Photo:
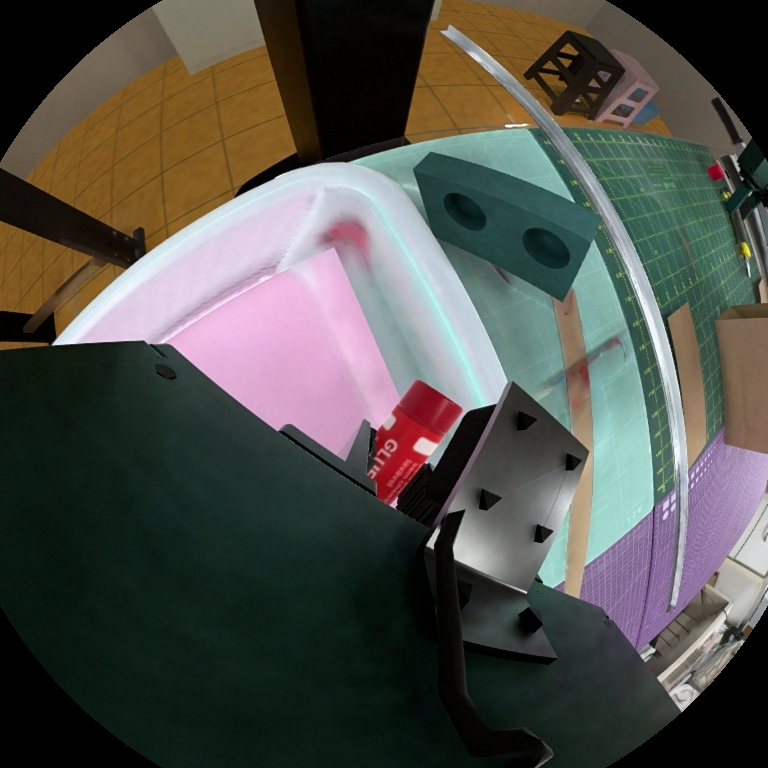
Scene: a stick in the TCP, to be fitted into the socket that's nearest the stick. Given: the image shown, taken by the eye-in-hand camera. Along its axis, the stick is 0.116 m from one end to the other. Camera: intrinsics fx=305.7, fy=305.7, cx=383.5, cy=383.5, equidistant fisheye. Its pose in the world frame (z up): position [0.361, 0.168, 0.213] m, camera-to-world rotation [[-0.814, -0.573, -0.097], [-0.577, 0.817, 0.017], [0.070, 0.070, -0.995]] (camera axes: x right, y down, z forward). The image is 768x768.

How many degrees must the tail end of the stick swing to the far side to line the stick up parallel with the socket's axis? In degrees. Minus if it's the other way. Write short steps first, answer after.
If it were straight, the stick would be seen about 86° from end-on
It's seen about 89° from end-on
Its tail end leans 89 - 86 = 3° to the far side, so its leading end points to the near side
Final answer: -3
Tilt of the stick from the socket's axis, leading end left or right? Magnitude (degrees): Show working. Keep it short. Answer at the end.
Leading end at [440, 393]
50 mm back along its center line: [382, 479]
If it were straight, that would be at [379, 478]
The difference has a component of 2.9 px right
At about 2.06 px/mm, that's 2.9 / 2.06 = 1.4 mm
Its tail end leans asin(1.4 / 50) = 2° that way, so its leading end points left
Final answer: 2 degrees left
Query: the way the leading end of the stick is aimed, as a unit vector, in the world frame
[0.04, -1.00, 0.04]
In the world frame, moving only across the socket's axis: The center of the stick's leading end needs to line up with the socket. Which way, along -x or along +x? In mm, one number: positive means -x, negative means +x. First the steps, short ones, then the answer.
Move right ≈ 5.2 mm, along [-0.96, 0.00, 0.28]
Move to the far side ≈ -0.3 mm, along [-0.28, 0.00, -0.96]
x: 5.2 × -0.96 + -0.3 × -0.28 = -4.9 mm
Final answer: 4.9
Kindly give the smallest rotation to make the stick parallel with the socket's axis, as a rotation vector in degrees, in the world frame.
[2, 0, -2]
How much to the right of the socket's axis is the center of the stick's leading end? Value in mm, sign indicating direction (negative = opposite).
-5.2
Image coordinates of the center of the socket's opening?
[545, 249]
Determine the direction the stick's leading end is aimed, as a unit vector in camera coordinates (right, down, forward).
[0.55, -0.84, -0.06]
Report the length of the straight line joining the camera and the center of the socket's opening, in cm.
17.9 cm
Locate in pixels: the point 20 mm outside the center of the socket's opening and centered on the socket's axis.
[530, 274]
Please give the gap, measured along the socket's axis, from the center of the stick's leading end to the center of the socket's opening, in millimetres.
98.4
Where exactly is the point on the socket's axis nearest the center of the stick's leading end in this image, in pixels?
[449, 400]
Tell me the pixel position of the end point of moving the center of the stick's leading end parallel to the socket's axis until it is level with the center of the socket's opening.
[537, 244]
